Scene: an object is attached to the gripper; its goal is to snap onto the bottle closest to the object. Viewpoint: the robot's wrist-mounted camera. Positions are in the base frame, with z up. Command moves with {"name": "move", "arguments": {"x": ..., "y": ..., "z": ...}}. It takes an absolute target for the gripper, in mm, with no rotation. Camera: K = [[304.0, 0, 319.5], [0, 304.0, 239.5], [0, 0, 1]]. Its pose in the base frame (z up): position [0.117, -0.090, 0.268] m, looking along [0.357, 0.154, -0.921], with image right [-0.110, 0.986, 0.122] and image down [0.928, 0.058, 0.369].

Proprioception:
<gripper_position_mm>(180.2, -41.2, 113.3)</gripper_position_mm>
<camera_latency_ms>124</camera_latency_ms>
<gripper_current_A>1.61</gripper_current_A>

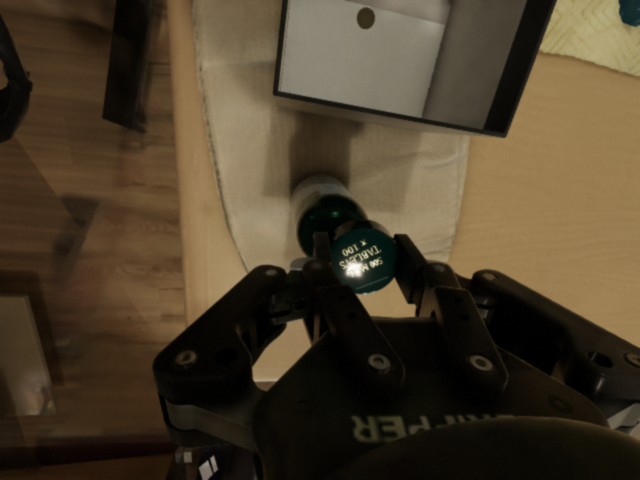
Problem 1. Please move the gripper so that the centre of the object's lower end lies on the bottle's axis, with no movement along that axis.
{"name": "move", "arguments": {"x": 181.1, "y": -50.9, "z": 113.3}}

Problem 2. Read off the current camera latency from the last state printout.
124 ms
